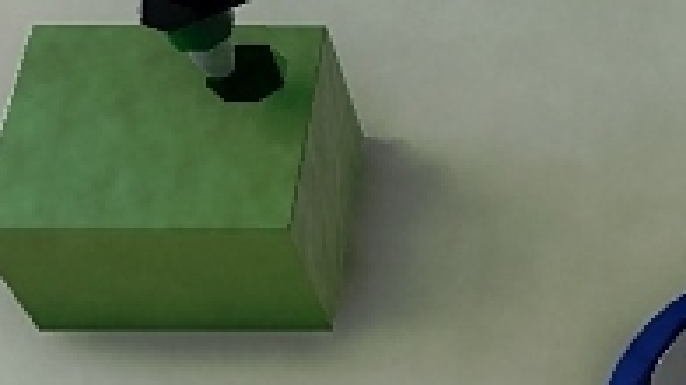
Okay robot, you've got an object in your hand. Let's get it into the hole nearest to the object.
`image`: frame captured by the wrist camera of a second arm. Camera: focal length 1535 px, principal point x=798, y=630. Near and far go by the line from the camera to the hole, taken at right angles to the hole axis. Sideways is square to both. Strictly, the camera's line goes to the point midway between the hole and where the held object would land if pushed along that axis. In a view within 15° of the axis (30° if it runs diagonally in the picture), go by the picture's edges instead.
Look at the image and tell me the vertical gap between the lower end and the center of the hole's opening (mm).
3.0 mm

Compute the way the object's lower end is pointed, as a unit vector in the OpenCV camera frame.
[0.03, 0.41, 0.91]

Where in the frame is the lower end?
x=221, y=68

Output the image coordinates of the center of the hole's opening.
x=247, y=73

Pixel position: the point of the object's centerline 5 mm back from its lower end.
x=209, y=46

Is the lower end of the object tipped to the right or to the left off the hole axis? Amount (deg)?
Right, 3°
